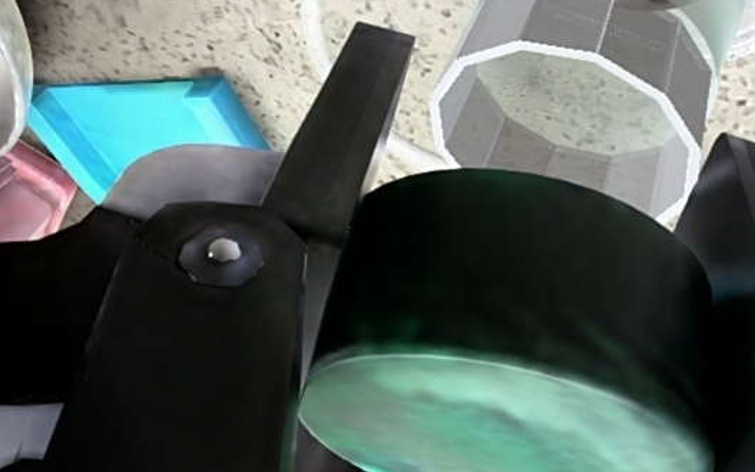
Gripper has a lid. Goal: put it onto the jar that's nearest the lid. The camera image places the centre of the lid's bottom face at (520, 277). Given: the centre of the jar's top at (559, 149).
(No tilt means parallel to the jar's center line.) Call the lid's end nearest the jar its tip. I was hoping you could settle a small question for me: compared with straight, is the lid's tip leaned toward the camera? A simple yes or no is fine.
Yes
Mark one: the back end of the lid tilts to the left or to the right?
right
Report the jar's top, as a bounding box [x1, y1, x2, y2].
[429, 43, 700, 238]
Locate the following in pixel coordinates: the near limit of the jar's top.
(589, 52)
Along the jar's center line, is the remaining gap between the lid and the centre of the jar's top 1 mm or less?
No
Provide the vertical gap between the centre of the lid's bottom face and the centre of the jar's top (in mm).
19
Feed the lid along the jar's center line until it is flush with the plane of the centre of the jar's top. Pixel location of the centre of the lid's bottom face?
(561, 148)
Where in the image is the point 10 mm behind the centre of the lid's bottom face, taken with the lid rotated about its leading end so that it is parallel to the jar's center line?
(493, 365)
